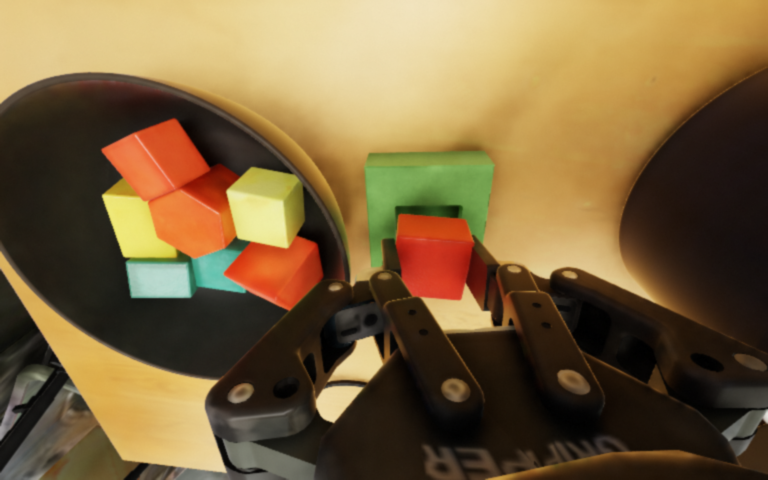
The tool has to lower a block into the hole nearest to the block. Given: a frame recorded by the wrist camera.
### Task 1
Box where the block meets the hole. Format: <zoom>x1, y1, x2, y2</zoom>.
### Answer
<zoom>370, 170, 490, 290</zoom>
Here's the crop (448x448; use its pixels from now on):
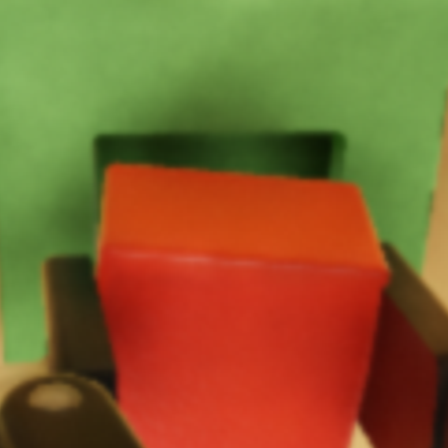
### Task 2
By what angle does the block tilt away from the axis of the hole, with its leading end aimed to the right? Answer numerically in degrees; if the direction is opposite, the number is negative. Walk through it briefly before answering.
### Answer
Leading end at (217, 277)
20 mm back along its center line: (225, 353)
If it were straight, that would be at (226, 356)
The difference has a component of 0.5 px to the left
At about 7.51 px/mm, that's 0.5 / 7.51 = 0.1 mm
Its rear end leans asin(0.1 / 20) = 0° that way
=> 0
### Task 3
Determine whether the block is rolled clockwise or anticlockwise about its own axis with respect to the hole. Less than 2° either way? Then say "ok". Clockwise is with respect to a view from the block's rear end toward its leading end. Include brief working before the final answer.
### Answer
Across its leading end, its midline runs from (96, 267) to (339, 288)
Matched to the hole, that would run from (95, 277) to (340, 278)
So it's rolled about 5° clockwise
=> clockwise
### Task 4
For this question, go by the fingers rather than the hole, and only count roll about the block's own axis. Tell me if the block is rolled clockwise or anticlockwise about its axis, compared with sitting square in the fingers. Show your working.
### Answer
Across its leading end, its midline runs from (96, 267) to (339, 288)
Square in the fingers, that would run from (95, 275) to (340, 279)
So it's rolled about 5° clockwise
=> clockwise
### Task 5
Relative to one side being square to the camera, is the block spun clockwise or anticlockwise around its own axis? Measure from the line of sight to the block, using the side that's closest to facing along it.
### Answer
clockwise
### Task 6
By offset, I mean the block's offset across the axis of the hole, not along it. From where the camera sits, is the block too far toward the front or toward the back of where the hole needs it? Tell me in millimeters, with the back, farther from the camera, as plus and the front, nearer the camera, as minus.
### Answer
+1.5 mm
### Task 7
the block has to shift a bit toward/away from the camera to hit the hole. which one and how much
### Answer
toward, 1.5 mm
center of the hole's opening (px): (214, 239)
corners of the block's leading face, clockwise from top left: (106, 159), (361, 181), (318, 385), (87, 364)
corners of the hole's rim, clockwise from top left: (92, 133), (347, 131), (326, 337), (96, 335)
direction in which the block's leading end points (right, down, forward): [0.07, -0.49, 0.87]
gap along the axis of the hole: 8.6 mm
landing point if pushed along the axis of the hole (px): (214, 248)
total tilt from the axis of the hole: 2°
